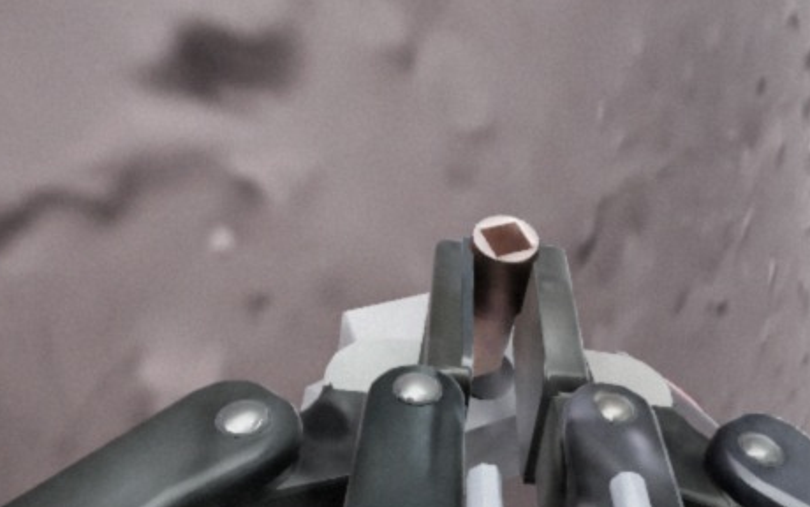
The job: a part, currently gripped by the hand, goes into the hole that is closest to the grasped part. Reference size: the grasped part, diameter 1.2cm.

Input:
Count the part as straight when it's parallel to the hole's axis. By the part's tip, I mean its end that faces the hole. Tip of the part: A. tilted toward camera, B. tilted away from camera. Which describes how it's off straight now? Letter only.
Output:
A
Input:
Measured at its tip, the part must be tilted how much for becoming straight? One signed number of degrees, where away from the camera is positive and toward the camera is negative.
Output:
+4°
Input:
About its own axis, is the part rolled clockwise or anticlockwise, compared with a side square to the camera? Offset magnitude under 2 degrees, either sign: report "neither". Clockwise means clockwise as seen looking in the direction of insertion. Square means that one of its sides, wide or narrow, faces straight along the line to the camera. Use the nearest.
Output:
anticlockwise
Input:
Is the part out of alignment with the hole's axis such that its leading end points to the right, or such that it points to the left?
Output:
right
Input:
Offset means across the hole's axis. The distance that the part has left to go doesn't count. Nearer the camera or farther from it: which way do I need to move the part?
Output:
Farther from it.
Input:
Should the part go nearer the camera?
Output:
No
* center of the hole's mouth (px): (483, 372)
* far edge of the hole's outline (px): (493, 347)
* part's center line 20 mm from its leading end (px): (494, 294)
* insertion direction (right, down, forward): [-0.27, 0.62, 0.74]
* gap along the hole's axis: 7 mm
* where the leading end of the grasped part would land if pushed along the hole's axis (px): (473, 380)
